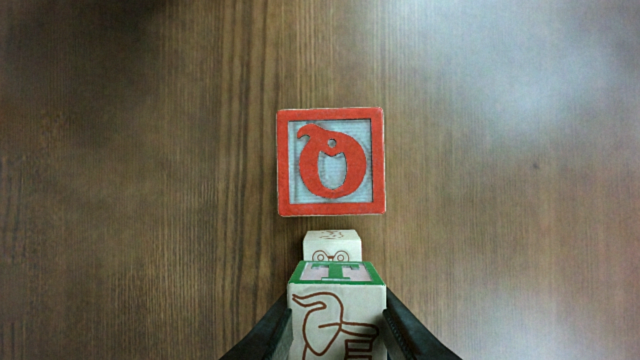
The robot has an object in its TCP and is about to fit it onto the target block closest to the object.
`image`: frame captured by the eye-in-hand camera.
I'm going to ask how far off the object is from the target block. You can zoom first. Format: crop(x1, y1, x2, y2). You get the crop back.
crop(260, 200, 420, 360)
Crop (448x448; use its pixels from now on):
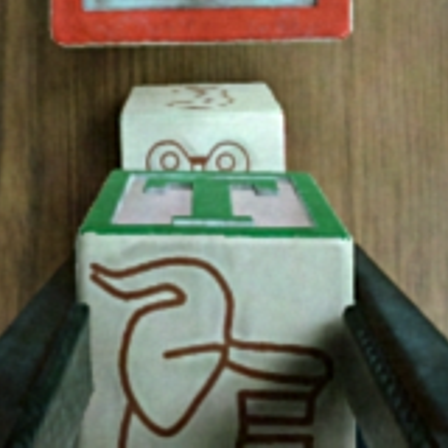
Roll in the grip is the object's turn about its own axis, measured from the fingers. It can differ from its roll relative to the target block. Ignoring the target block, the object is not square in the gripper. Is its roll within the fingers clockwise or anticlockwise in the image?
Clockwise
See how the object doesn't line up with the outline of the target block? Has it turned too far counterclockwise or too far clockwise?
clockwise
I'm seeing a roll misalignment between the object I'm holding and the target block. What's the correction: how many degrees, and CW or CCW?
2° CCW
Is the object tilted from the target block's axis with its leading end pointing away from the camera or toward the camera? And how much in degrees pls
away, 4°
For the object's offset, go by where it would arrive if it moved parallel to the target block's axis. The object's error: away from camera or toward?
Away from the camera.
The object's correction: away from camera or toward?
Toward the camera.
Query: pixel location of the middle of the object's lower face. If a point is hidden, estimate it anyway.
(210, 274)
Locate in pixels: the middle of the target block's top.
(203, 195)
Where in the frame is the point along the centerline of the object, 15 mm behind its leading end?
(211, 320)
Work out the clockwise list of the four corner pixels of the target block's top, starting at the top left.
(118, 115), (284, 111), (290, 276), (123, 279)
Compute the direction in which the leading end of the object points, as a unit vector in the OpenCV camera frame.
[0.05, 0.09, 0.99]
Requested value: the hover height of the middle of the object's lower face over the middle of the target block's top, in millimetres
25 mm
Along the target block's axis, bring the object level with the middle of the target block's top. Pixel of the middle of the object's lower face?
(205, 211)
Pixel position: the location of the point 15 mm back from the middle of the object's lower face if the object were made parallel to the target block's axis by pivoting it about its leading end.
(214, 329)
